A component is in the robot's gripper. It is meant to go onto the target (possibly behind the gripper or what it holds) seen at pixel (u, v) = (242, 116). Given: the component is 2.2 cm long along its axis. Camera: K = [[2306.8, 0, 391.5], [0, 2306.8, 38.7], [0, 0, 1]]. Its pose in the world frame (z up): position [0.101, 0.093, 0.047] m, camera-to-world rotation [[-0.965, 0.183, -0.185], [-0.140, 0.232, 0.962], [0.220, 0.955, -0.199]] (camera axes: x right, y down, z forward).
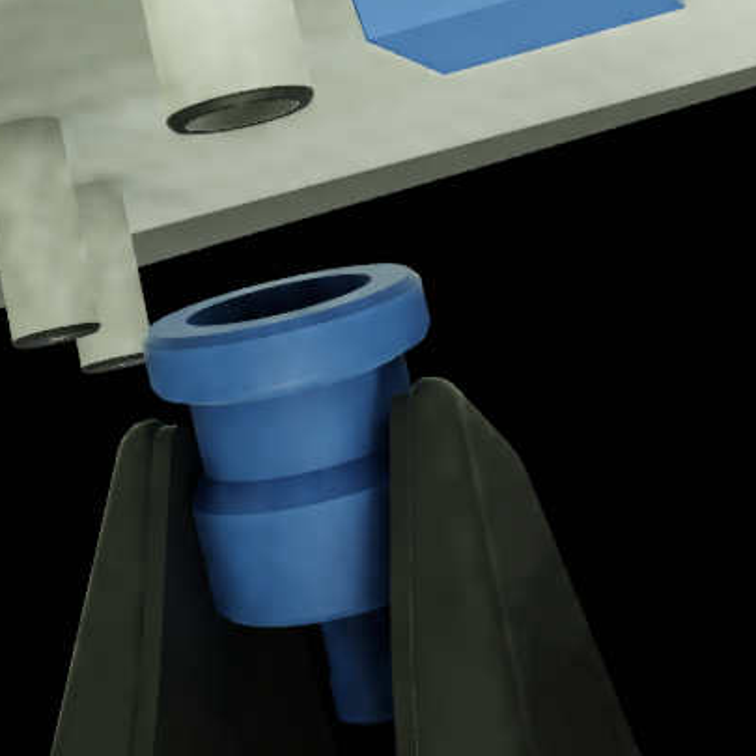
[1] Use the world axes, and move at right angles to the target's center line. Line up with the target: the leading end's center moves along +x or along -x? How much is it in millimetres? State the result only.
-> 1.1 mm -x

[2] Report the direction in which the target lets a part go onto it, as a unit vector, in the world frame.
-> [0.00, 0.00, -1.00]

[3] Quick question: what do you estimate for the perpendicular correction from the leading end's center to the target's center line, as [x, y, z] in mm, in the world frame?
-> [-1.1, 8.5, 0.0]

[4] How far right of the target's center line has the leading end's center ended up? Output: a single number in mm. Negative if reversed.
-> -0.1

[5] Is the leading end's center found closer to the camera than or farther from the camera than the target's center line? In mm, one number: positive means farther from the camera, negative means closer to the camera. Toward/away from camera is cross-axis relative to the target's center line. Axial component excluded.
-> -8.6

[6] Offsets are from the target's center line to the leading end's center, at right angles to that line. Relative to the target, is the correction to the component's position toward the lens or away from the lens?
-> Away from the lens

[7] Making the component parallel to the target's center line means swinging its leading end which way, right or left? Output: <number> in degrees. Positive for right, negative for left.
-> 1

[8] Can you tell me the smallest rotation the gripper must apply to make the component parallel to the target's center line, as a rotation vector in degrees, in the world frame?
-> [14, 2, 0]

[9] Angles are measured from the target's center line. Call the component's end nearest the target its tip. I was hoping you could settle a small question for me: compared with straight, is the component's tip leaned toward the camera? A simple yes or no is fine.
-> Yes

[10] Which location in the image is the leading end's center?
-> (278, 299)

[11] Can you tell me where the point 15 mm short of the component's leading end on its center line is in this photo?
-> (343, 580)

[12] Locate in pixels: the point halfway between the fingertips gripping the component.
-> (340, 438)

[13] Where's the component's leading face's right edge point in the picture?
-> (417, 266)

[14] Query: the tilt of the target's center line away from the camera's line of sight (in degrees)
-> 80

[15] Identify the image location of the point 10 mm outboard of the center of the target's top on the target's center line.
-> (279, 291)

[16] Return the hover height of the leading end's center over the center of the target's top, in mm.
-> 11.3

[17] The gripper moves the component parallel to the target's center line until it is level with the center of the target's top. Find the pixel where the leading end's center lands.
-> (233, 87)
